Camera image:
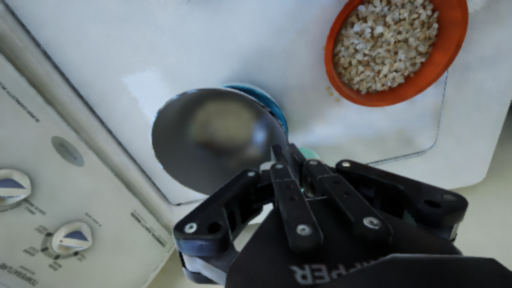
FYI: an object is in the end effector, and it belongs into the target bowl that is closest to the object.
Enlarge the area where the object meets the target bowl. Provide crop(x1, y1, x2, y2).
crop(90, 0, 330, 240)
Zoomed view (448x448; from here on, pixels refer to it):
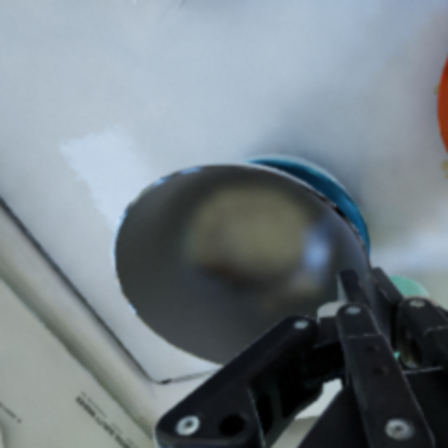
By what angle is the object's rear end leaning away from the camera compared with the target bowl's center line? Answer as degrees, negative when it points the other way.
0
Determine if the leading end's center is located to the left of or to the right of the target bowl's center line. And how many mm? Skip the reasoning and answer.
Left, 14 mm
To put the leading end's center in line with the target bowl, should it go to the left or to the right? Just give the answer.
Right
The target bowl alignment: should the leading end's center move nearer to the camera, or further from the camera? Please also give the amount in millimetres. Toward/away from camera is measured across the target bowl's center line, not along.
Further, 8 mm
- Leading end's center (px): (255, 236)
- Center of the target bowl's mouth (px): (276, 250)
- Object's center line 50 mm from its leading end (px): (241, 288)
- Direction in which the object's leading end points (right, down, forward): [0.02, -0.55, 0.83]
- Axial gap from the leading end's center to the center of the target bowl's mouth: 4 mm
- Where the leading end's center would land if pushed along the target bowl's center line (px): (257, 233)
